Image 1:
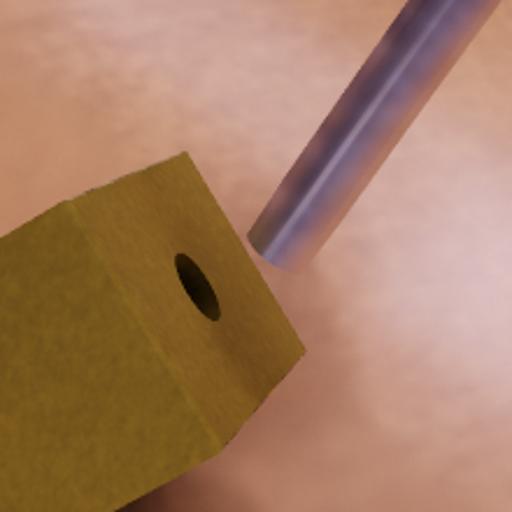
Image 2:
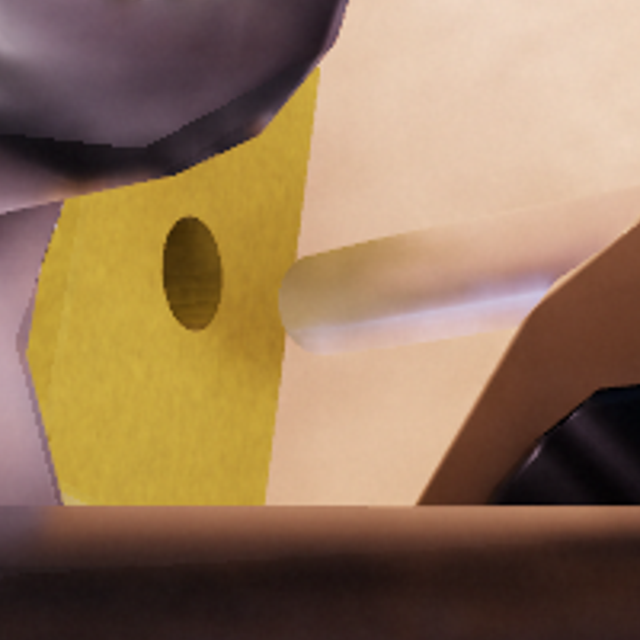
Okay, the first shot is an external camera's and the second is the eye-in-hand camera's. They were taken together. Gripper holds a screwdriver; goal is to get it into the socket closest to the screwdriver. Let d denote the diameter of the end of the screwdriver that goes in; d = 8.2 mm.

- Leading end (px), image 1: (275, 253)
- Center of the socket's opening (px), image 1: (197, 287)
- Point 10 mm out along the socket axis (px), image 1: (268, 246)
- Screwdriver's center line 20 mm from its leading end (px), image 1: (372, 115)
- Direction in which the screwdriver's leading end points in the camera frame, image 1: [-0.58, 0.75, 0.30]
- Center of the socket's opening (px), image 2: (192, 273)
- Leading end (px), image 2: (318, 304)
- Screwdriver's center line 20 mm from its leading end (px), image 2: (491, 273)
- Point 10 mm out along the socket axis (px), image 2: (304, 265)
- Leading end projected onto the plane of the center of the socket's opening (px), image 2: (193, 312)
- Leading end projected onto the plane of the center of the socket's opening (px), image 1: (195, 298)
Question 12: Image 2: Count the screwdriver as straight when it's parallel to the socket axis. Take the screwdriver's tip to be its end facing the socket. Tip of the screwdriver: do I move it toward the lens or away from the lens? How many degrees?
Toward the lens, 24°
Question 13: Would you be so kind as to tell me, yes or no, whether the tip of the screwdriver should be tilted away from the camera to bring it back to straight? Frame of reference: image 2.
No
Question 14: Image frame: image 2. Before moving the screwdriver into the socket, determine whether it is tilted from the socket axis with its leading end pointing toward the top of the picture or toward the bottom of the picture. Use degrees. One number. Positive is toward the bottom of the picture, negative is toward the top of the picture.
4
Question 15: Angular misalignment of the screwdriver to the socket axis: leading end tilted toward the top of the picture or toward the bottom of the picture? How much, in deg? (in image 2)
4 degrees down
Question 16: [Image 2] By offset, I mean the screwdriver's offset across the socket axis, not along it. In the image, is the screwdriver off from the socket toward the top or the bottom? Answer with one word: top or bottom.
bottom
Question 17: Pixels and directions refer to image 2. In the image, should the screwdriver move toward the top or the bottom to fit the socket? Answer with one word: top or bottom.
top
